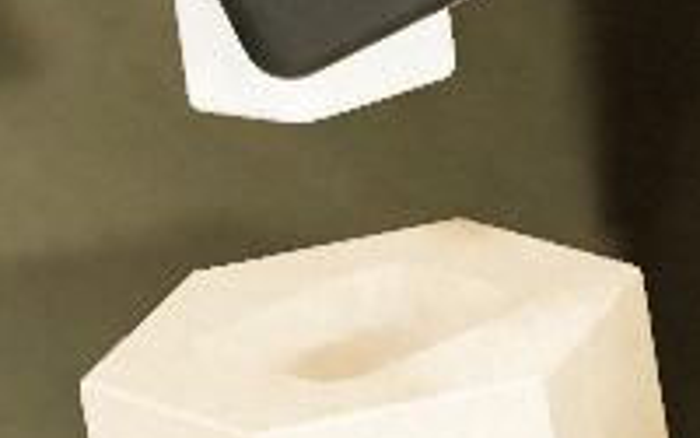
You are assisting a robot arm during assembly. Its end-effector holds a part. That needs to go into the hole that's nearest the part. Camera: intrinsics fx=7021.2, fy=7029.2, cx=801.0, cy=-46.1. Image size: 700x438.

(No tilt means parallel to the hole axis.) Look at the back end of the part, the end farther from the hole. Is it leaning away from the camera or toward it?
Away
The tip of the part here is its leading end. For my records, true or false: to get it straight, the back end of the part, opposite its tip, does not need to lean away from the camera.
True
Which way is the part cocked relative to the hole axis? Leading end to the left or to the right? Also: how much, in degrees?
left, 2 deg
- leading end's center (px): (323, 92)
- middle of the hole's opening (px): (361, 321)
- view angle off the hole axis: 70 deg
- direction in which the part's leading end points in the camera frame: [0.11, 0.96, 0.24]
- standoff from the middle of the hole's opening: 20.0 mm
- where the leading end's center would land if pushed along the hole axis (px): (362, 322)
